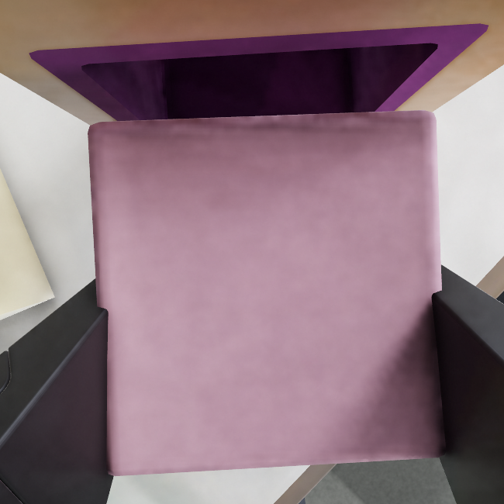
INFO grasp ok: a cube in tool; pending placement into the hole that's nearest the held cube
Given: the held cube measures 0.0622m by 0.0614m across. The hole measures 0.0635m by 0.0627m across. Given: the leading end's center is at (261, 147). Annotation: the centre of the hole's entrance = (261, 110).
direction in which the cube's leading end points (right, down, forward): [-0.04, -1.00, -0.03]
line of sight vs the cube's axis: 79.0 degrees
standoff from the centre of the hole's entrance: 10 mm
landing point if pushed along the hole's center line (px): (259, 109)
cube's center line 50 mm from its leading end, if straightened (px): (274, 344)

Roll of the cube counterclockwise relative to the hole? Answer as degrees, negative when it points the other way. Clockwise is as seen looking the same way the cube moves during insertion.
-0.6

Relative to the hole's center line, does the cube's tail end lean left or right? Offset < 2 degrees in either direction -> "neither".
neither

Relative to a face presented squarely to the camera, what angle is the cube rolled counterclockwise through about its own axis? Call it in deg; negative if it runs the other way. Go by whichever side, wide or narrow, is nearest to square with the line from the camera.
-1.0

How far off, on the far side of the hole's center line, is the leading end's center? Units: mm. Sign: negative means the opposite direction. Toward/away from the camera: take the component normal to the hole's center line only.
-1

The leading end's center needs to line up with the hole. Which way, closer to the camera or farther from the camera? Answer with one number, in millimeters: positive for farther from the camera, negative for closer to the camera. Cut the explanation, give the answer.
1
